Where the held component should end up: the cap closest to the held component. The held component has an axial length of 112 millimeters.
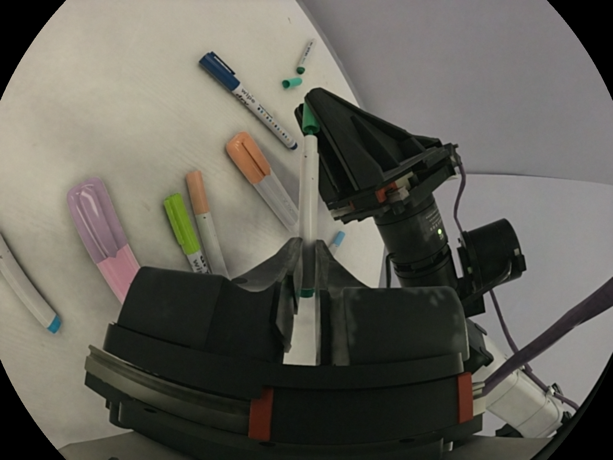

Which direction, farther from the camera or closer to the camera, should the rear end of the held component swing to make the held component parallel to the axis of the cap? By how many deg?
closer, 3°
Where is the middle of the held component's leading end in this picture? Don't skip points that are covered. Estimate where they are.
[310, 130]
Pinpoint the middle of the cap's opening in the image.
[310, 129]
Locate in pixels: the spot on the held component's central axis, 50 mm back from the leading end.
[308, 199]
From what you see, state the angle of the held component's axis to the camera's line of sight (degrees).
61°
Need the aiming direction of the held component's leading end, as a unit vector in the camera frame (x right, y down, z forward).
[0.03, -1.00, 0.06]
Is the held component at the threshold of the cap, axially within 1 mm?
yes
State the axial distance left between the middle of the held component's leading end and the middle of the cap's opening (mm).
0.7 mm
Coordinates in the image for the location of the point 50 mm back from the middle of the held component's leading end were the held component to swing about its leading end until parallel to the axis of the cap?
[307, 198]
